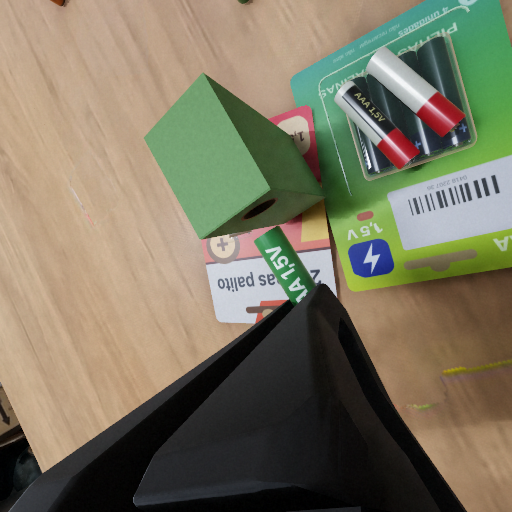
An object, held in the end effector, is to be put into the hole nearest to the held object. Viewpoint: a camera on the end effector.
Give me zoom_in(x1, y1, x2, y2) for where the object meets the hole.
zoom_in(190, 170, 330, 310)
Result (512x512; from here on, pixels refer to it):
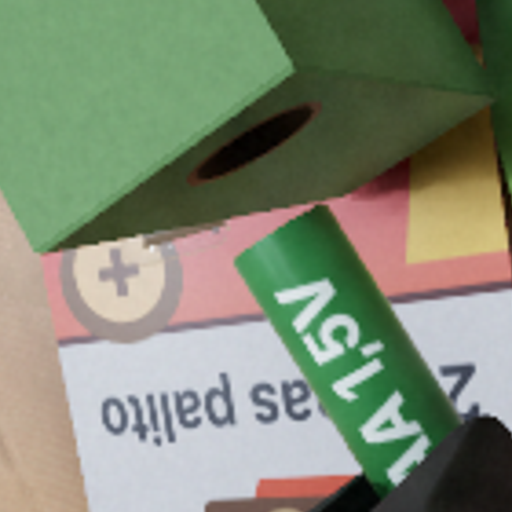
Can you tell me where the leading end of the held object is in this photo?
[277, 229]
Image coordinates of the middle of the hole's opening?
[254, 144]
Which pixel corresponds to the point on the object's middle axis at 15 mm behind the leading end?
[363, 368]
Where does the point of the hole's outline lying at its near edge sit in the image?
[247, 131]
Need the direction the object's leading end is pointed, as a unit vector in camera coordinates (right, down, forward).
[-0.53, -0.85, -0.01]
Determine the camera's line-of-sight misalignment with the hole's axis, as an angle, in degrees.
78 deg
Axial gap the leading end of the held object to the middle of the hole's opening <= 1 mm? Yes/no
No
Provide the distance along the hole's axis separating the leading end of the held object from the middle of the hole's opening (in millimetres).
7.8 mm
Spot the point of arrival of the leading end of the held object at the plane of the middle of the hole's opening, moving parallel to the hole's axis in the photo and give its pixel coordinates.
[235, 157]
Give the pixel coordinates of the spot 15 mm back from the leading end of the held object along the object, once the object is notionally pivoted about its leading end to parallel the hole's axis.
[358, 372]
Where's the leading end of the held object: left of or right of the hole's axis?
Left
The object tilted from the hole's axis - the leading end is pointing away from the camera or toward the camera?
Toward
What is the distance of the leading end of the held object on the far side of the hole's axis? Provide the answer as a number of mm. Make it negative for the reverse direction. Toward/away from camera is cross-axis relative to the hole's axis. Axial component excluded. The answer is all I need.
0.4
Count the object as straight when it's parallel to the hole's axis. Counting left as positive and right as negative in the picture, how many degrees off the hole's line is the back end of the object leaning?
-2°
